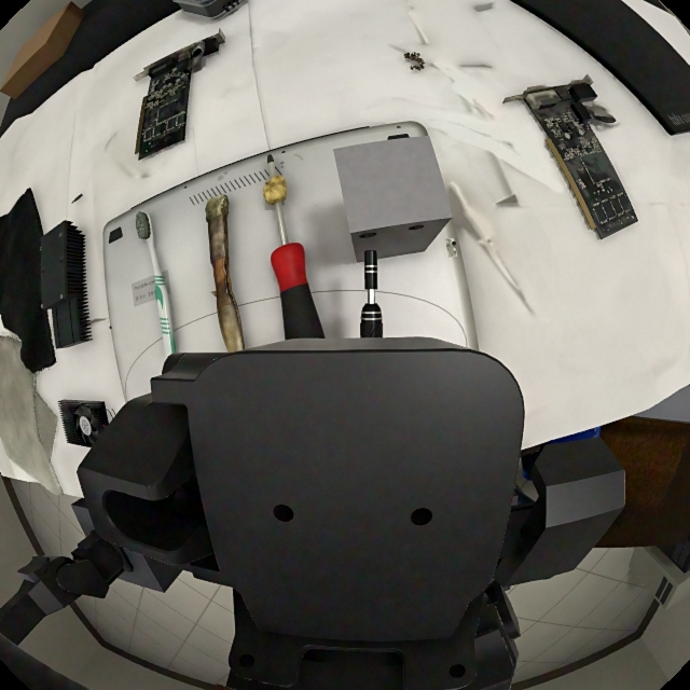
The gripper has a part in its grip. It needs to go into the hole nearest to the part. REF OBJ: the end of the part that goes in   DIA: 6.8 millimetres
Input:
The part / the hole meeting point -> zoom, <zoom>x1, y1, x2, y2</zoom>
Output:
<zoom>310, 210, 420, 320</zoom>
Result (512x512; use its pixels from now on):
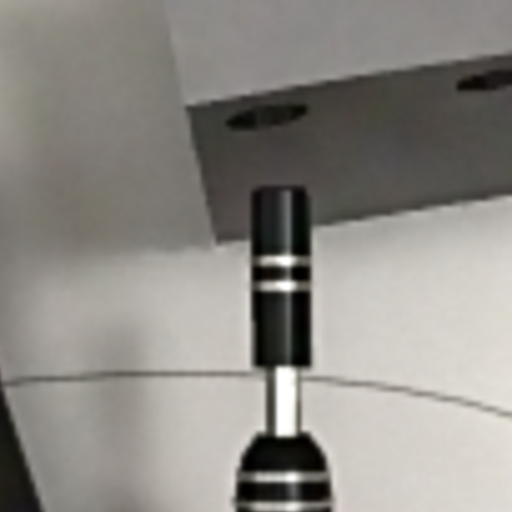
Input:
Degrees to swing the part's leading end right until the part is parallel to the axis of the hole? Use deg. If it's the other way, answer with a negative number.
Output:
-10
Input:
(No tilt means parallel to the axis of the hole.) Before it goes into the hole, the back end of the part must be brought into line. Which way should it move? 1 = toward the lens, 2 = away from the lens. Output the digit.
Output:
1
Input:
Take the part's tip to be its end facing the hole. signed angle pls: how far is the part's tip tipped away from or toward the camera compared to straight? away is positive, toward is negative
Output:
-6°
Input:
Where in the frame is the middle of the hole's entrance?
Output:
[267, 116]
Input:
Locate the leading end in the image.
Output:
[280, 189]
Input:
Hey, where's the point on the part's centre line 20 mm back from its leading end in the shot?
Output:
[282, 373]
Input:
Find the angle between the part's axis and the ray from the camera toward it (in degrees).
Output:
84°
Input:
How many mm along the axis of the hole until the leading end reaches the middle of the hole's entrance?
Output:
7.7 mm
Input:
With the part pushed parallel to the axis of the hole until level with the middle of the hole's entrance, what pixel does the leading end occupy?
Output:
[266, 121]
